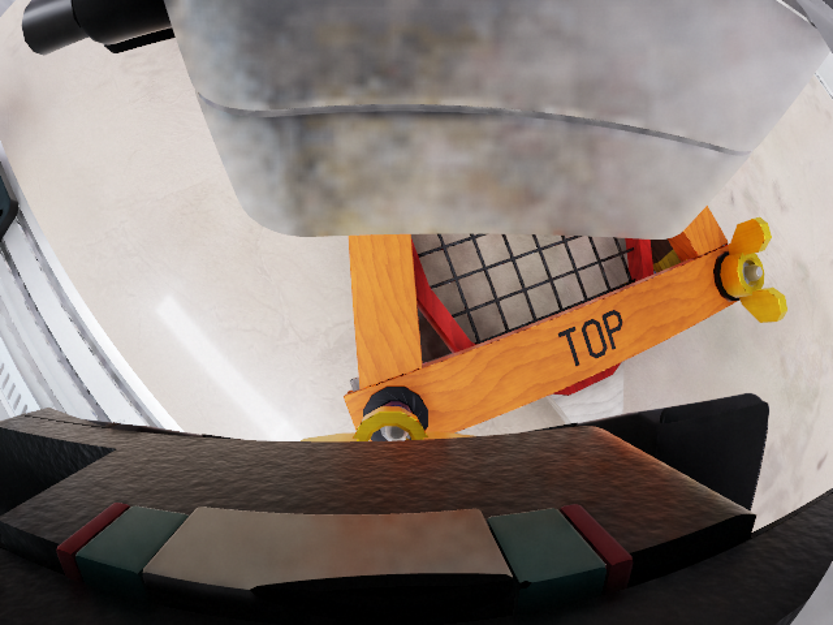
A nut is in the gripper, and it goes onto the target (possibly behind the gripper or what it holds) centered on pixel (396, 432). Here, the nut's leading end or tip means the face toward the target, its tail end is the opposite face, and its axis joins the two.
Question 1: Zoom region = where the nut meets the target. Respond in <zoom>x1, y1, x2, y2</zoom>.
<zoom>340, 370, 480, 510</zoom>
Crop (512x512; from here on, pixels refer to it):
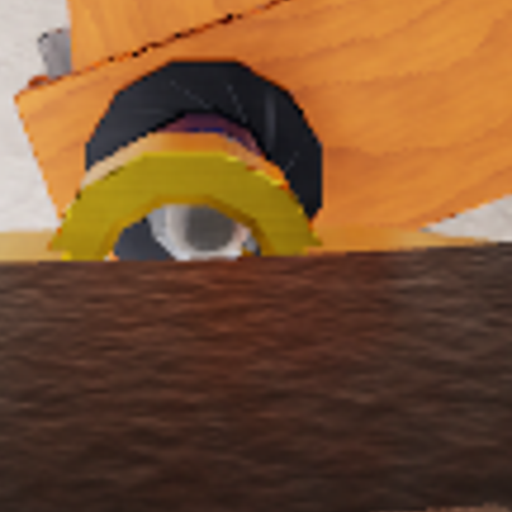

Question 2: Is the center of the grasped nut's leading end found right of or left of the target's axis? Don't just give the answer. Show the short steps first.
Leading end at x=185, y=258, target at x=208, y=227
Gap along the axis ≈ 10.1 mm
Pushed straight on, it lands at x=185, y=231
Its miss has a component of 23.0 px left
Scale that way ≈ 10.71 px/mm
Offset = 23.0 / 10.71 = 2.1 mm
=> Left

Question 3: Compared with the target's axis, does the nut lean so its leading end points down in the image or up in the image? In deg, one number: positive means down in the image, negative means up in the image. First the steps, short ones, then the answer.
Leading end at x=185, y=258
10 mm back along its center line: x=185, y=280
If it were straight, that would be at x=184, y=288
The difference has a component of 8.0 px up in the image
At about 11.83 px/mm, that's 8.0 / 11.83 = 0.7 mm
Its tail end leans asin(0.7 / 10) = 4° that way, so its leading end points down in the image
=> 4

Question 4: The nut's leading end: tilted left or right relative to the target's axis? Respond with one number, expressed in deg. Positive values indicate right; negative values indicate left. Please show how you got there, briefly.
Leading end at x=185, y=258
10 mm back along its center line: x=185, y=280
If it were straight, that would be at x=184, y=288
The difference has a component of 1.2 px right
At about 12.48 px/mm, that's 1.2 / 12.48 = 0.1 mm
Its tail end leans asin(0.1 / 10) = 1° that way, so its leading end points left
=> -1

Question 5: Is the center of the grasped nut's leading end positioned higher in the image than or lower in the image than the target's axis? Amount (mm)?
Lower, 0.4 mm
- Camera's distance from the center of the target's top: 14.1 cm
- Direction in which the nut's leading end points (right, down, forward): [-0.07, 0.13, 0.99]
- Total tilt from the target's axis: 4°
